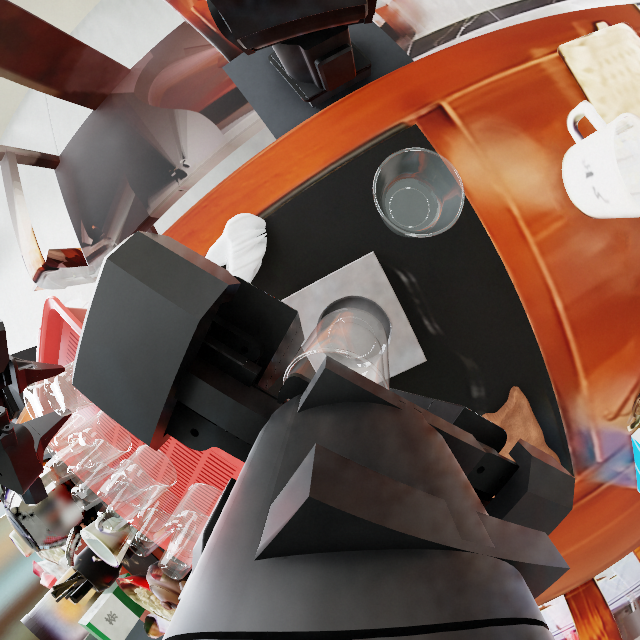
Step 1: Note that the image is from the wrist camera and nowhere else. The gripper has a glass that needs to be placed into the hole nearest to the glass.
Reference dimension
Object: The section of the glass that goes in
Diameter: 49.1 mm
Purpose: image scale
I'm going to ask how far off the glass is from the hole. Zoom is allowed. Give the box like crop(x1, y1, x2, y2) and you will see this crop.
crop(270, 240, 420, 390)
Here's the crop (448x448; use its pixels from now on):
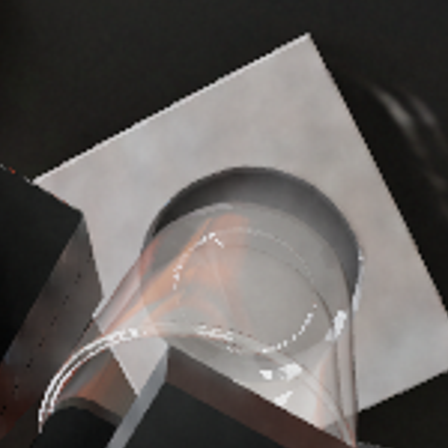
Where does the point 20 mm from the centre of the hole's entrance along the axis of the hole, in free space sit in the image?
x=243, y=300
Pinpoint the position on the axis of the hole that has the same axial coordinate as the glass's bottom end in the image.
x=247, y=286
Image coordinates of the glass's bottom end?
x=244, y=291
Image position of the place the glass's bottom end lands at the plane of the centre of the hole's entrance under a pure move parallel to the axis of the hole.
x=247, y=282
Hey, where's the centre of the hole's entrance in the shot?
x=250, y=277
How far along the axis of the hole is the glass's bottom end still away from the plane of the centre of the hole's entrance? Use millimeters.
Can't tell exactly when looking along the axis: roughly 0 to 13 mm. A side view would settle it.
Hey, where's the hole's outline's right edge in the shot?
x=363, y=281
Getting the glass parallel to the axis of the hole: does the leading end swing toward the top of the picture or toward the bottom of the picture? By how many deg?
16° down
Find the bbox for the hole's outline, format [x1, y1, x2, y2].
[138, 166, 362, 382]
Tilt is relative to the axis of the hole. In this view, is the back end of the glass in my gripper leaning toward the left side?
Yes
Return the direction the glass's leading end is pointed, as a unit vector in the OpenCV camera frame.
[0.23, -0.46, 0.86]
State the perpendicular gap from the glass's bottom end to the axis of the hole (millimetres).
1.4
